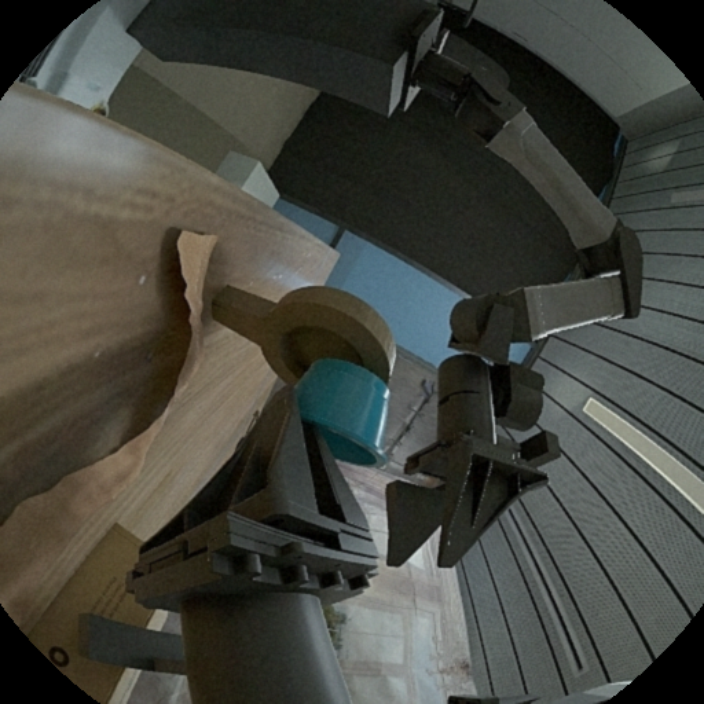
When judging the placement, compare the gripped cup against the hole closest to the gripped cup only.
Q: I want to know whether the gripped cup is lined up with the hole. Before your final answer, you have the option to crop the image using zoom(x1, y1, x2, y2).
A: zoom(220, 260, 460, 500)
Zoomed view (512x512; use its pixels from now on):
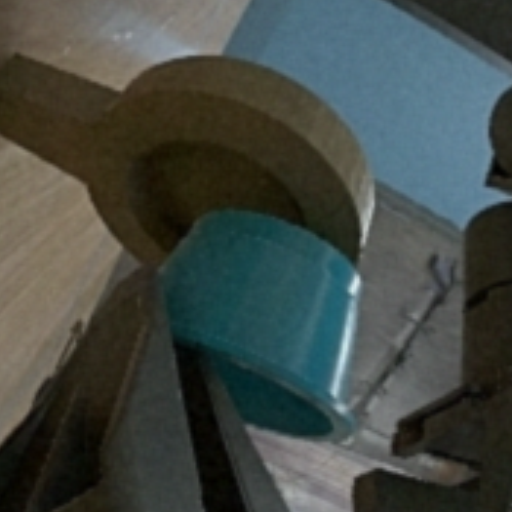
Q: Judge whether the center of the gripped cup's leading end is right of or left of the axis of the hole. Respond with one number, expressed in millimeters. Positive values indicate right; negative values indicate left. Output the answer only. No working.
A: 23
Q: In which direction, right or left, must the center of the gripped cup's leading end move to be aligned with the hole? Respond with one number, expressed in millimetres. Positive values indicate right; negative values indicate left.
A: -23
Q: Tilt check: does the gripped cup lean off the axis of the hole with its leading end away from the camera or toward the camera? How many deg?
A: Toward, 13°
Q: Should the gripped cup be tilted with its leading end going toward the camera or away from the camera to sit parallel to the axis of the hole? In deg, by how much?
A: Away, 13°
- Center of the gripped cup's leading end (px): (275, 263)
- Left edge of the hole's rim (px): (127, 177)
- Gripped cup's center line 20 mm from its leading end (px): (251, 321)
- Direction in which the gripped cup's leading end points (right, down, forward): [0.34, -0.79, 0.51]
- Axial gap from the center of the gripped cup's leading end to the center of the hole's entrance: 8 mm
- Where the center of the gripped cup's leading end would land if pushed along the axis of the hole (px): (283, 244)
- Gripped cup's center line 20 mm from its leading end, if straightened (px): (254, 315)
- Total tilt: 13°
